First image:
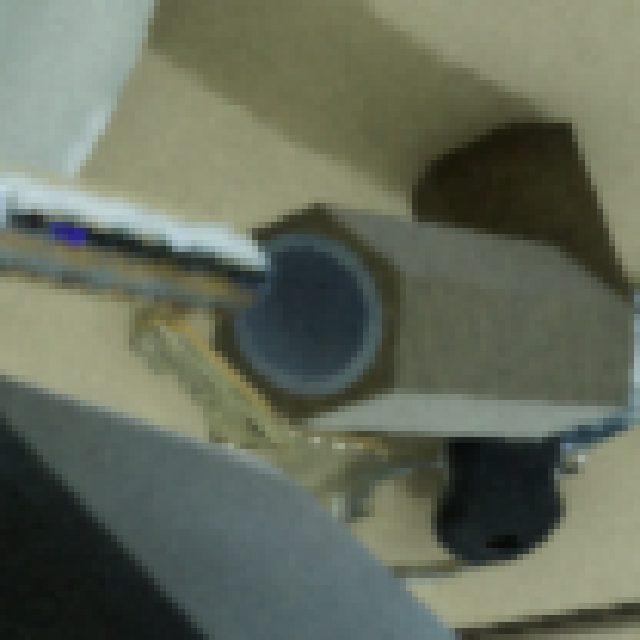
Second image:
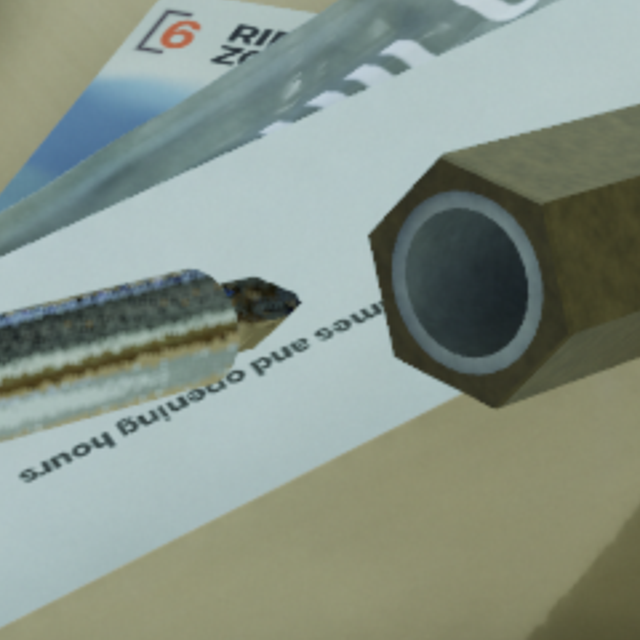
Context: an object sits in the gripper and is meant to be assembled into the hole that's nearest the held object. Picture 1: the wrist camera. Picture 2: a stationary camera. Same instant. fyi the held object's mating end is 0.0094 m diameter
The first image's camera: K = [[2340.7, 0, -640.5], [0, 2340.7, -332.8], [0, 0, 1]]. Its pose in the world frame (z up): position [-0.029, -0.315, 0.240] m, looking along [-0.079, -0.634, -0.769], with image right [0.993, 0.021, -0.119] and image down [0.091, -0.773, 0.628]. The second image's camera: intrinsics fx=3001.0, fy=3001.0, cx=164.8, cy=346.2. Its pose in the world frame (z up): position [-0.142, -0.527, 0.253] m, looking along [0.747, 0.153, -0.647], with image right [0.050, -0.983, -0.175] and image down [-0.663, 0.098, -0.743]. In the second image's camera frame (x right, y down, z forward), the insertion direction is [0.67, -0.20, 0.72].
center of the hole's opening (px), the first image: [304, 313]
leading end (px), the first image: [267, 281]
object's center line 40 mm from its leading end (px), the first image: [60, 232]
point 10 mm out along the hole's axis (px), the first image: [256, 307]
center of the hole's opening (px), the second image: [465, 283]
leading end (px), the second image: [297, 301]
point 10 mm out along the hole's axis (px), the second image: [393, 305]
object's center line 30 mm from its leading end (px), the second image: [23, 371]
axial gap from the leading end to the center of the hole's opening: 16 mm
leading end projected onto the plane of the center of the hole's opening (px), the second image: [418, 265]
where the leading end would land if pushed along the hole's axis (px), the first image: [347, 291]
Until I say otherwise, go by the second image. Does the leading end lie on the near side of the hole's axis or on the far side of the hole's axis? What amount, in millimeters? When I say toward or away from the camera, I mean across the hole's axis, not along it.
far side, 4 mm
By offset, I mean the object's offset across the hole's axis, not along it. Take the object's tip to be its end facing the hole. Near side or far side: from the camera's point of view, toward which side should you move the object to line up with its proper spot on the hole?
Near side
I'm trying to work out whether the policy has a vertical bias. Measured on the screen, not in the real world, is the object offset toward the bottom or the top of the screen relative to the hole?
Top
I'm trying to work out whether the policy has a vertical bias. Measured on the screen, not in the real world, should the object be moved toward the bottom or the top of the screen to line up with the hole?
Bottom
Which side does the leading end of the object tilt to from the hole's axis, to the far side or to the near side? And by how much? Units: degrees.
near side, 3.5°
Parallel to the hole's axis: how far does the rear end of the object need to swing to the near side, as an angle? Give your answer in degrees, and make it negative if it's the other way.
3.5
